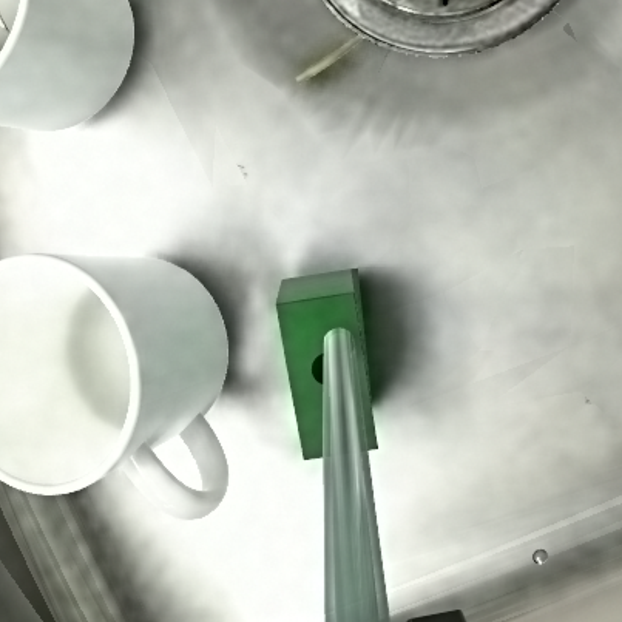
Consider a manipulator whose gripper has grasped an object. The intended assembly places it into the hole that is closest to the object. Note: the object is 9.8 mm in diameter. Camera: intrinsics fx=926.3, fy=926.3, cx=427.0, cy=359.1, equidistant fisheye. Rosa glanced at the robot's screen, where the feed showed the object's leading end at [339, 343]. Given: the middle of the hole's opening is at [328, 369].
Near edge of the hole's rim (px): [328, 352]
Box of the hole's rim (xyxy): [311, 352, 345, 385]
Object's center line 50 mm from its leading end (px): [341, 391]
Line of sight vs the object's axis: 15°
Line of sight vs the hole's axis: 16°
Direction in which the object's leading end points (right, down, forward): [-0.11, -0.27, 0.96]
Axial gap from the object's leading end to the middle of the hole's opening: 9 mm
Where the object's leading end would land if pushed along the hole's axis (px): [338, 336]

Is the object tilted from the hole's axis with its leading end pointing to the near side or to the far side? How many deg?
0°

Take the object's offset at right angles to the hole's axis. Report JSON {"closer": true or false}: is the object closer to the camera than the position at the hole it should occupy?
{"closer": true}

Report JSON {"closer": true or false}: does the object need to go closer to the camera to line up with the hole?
{"closer": false}

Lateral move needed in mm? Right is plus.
-4 mm

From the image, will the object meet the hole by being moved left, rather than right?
Yes
